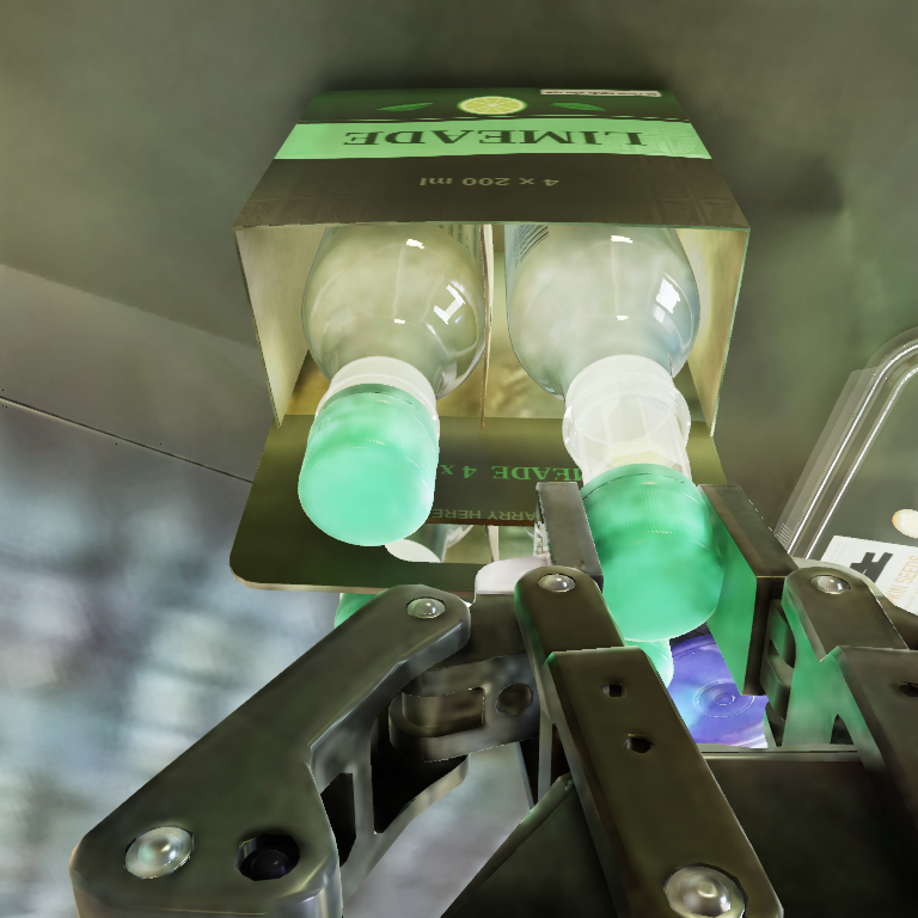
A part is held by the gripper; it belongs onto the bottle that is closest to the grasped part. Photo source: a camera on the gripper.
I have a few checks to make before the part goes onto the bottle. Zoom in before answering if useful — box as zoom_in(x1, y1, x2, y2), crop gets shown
zoom_in(520, 380, 760, 620)
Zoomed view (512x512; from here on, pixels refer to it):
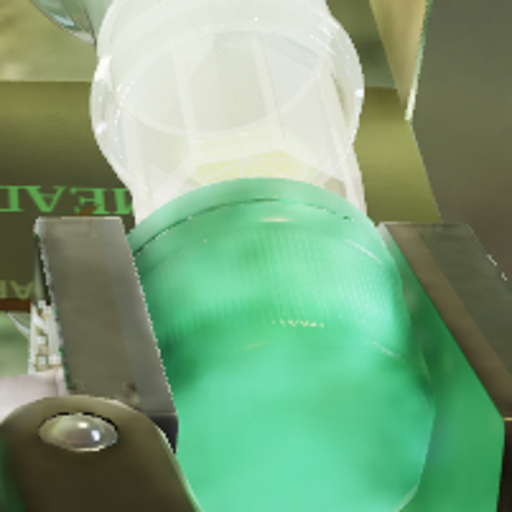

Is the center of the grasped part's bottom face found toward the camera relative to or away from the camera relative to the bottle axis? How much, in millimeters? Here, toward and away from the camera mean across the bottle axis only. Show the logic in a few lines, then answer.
Leading end at (245, 289), bottle at (253, 231)
Gap along the axis ≈ 2.1 mm
Pushed straight on, it lands at (242, 274)
Its miss has a component of 39.8 px away from the camera
Scale that way ≈ 8.54 px/mm
Offset = 39.8 / 8.54 = 4.7 mm
So: Away, 4.7 mm

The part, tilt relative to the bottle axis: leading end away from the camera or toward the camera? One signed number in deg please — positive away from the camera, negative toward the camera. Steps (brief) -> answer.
Leading end at (245, 289)
20 mm back along its center line: (282, 450)
If it were straight, that would be at (278, 453)
The difference has a component of 2.9 px toward the camera
At about 8.68 px/mm, that's 2.9 / 8.68 = 0.3 mm
Its rear end leans asin(0.3 / 20) = 1° that way, so its leading end points away from the camera
So: 1

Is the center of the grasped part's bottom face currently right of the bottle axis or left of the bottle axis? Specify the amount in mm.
Left, 1.6 mm

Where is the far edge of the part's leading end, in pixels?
(267, 391)

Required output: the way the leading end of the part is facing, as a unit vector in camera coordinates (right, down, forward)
[0.02, -0.59, 0.81]
